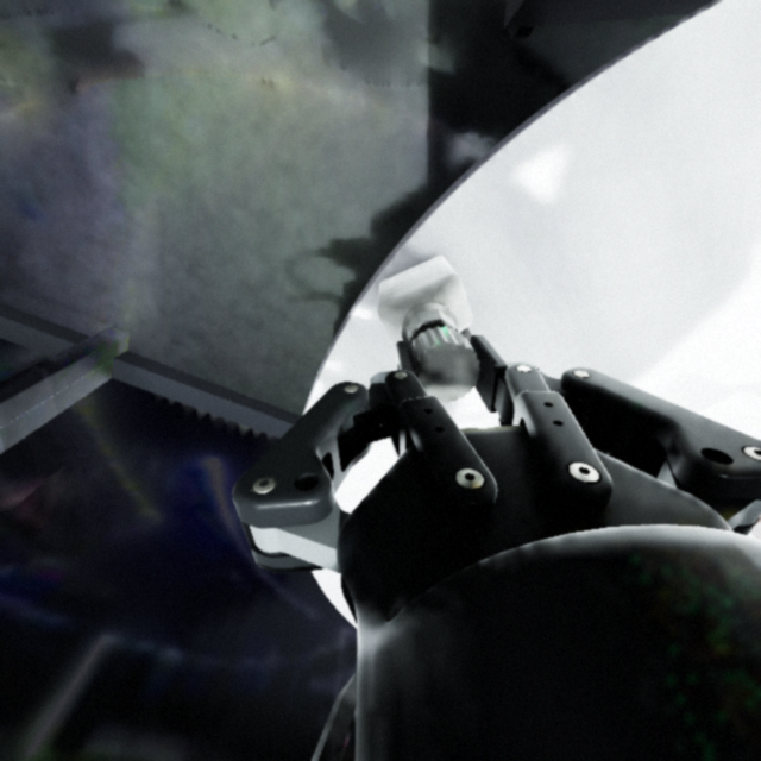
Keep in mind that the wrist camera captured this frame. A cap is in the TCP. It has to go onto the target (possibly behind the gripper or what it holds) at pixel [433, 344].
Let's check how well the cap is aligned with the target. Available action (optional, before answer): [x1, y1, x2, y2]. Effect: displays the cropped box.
[400, 280, 520, 400]
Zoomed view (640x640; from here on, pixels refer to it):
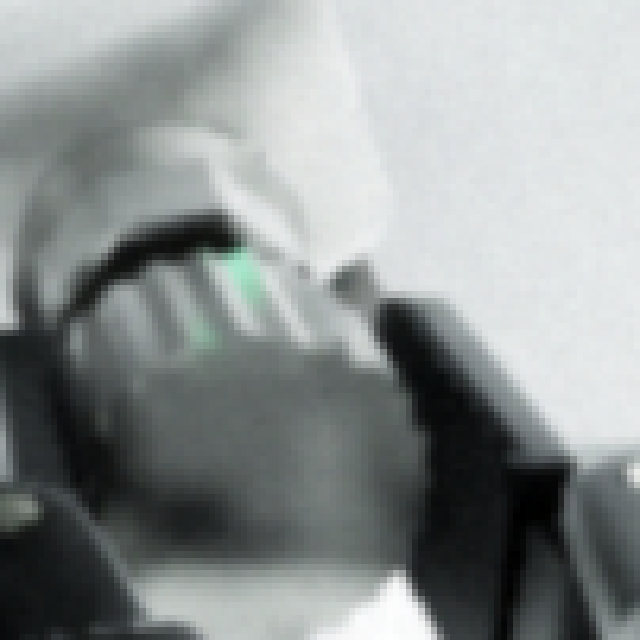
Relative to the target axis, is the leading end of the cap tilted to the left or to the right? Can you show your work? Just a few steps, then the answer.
Leading end at [206, 414]
10 mm back along its center line: [228, 461]
If it were straight, that would be at [221, 463]
The difference has a component of 7.6 px to the right
At about 11.3 px/mm, that's 7.6 / 11.3 = 0.7 mm
Its back end leans asin(0.7 / 10) = 4° that way, so its leading end points to the left
Answer: Left
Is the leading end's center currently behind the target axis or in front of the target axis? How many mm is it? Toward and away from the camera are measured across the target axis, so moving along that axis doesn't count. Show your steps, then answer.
Leading end at [206, 414], target at [181, 344]
Gap along the axis ≈ 7.5 mm
Pushed straight on, it lands at [197, 381]
Its miss has a component of 40.1 px away from the viewer
Scale that way ≈ 9.24 px/mm
Offset = 40.1 / 9.24 = 4.3 mm
Answer: 4.3 mm behind
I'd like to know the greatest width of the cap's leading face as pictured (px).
355
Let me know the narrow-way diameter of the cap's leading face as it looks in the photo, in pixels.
308
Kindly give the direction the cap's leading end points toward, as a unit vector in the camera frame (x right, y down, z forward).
[-0.04, -0.48, 0.88]
